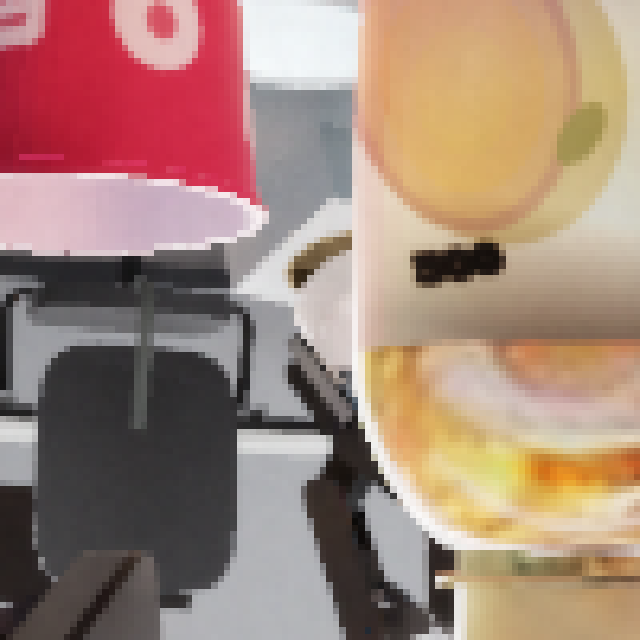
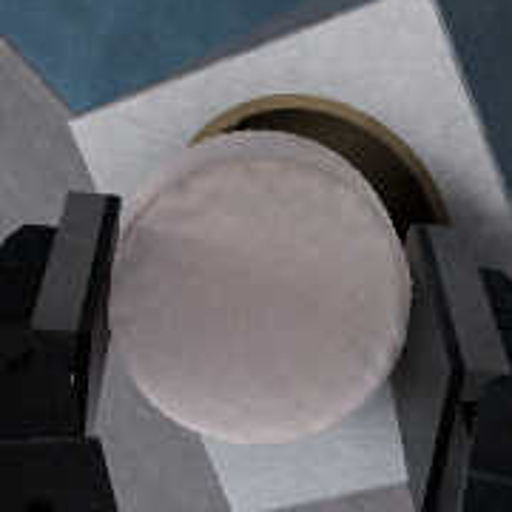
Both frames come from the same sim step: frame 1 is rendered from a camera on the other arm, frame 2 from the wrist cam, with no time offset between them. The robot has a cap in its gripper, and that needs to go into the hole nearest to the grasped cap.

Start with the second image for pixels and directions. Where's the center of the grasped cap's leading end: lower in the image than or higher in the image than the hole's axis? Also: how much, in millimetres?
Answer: 1 mm lower

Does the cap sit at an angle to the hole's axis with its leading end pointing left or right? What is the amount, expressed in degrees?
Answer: 23° left

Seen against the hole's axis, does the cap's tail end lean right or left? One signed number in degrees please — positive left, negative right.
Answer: -23
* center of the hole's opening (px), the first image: (348, 265)
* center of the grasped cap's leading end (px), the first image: (345, 293)
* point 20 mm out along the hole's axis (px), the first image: (359, 316)
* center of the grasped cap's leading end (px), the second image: (255, 267)
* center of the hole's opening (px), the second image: (302, 245)
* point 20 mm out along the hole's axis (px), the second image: (250, 292)
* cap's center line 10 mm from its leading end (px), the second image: (258, 290)
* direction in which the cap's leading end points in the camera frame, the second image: [-0.01, -0.27, 0.96]
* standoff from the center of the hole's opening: 9 mm
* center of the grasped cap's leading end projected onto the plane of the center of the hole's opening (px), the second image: (279, 246)
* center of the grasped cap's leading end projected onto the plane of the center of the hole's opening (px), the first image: (340, 270)

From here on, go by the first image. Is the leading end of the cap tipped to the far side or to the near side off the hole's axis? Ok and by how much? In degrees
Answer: 12° to the far side

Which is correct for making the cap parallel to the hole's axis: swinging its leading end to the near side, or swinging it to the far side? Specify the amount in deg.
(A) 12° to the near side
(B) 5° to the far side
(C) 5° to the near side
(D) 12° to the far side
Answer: A
